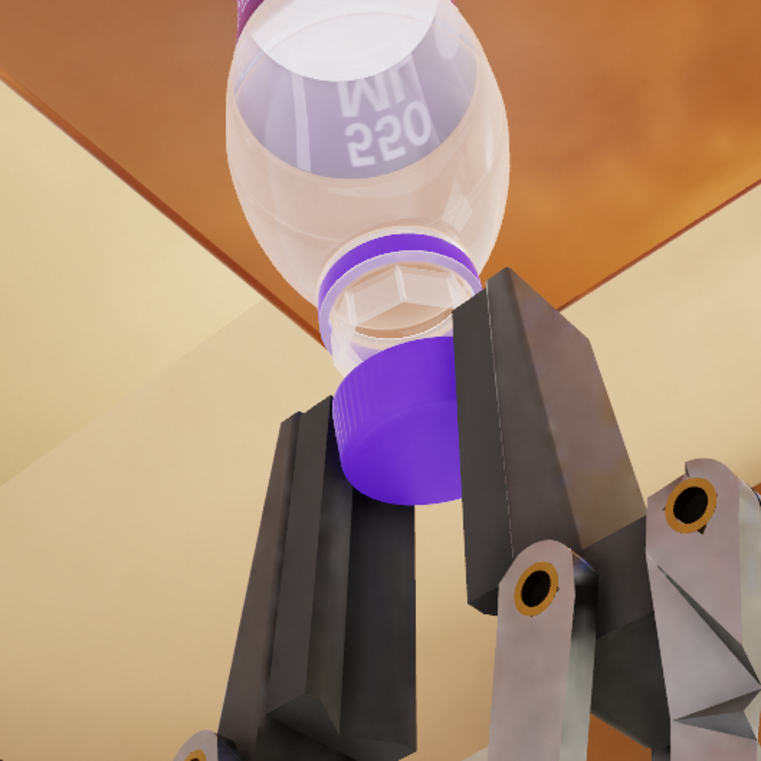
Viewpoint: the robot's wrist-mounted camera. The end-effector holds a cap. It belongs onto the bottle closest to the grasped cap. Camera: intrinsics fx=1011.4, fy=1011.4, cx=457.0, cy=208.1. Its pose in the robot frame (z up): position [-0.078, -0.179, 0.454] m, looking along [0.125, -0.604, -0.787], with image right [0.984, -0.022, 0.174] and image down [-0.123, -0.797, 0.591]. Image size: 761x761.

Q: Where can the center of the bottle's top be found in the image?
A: (410, 352)

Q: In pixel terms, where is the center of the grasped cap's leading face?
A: (428, 396)

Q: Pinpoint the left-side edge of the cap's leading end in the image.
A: (333, 416)

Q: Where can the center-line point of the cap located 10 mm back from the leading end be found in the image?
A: (437, 446)

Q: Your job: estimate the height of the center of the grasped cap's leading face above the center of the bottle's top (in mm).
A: 11.0

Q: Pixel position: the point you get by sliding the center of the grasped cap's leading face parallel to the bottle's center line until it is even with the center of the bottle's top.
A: (419, 351)

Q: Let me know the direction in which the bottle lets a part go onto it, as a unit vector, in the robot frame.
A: [0.00, 0.00, -1.00]

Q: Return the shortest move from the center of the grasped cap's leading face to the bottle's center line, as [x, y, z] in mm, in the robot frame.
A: [-1.5, 0.0, 0.0]

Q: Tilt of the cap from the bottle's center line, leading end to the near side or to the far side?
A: near side

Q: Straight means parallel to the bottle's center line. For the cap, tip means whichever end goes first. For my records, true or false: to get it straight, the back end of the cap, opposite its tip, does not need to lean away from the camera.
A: True

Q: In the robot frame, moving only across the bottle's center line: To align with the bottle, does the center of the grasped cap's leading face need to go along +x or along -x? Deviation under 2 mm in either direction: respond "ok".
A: ok
